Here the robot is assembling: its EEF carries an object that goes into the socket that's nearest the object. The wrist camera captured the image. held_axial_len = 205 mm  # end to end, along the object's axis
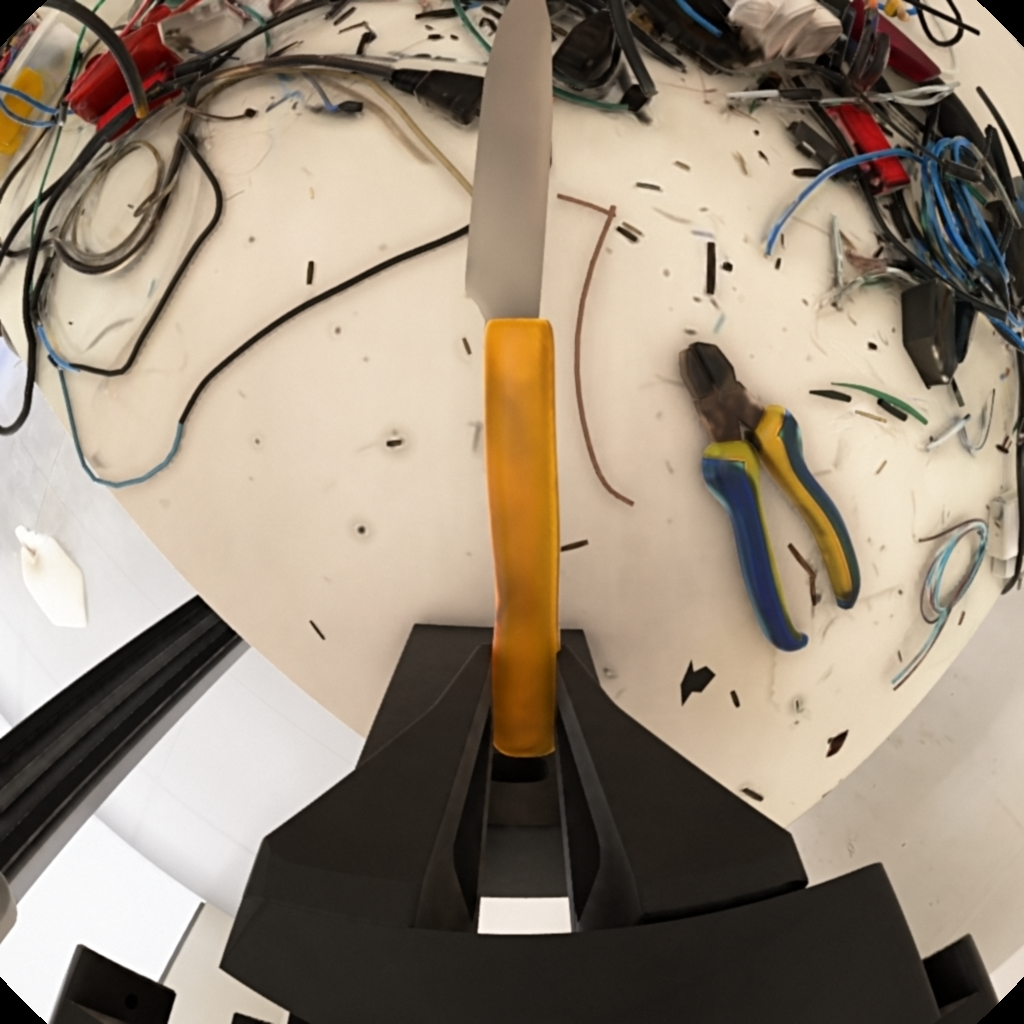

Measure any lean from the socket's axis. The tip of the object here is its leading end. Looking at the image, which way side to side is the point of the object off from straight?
Right
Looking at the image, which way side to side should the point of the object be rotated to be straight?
Left
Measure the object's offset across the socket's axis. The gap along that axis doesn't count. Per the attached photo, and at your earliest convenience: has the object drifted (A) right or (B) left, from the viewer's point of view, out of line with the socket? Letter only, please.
A
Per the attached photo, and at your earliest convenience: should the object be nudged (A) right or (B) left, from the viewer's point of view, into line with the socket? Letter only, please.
B
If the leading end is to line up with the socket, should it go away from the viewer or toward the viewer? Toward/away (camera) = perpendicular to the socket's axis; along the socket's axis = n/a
away
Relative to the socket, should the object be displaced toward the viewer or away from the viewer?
Away from the viewer
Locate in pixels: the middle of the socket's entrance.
[512, 767]
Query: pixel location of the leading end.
[526, 750]
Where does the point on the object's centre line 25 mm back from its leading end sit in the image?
[525, 671]
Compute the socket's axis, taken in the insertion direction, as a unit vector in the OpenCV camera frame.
[-0.04, 0.97, 0.22]
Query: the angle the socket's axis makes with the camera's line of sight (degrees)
47
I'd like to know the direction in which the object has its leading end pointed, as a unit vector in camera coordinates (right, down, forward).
[0.02, 0.97, 0.22]
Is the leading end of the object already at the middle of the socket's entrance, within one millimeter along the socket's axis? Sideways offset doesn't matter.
no
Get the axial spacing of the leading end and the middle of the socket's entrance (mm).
8.6
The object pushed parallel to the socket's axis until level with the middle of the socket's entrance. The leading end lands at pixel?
[524, 772]
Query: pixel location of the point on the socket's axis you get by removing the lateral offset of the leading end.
[514, 744]
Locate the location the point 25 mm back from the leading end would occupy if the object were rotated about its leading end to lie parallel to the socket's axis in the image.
[531, 671]
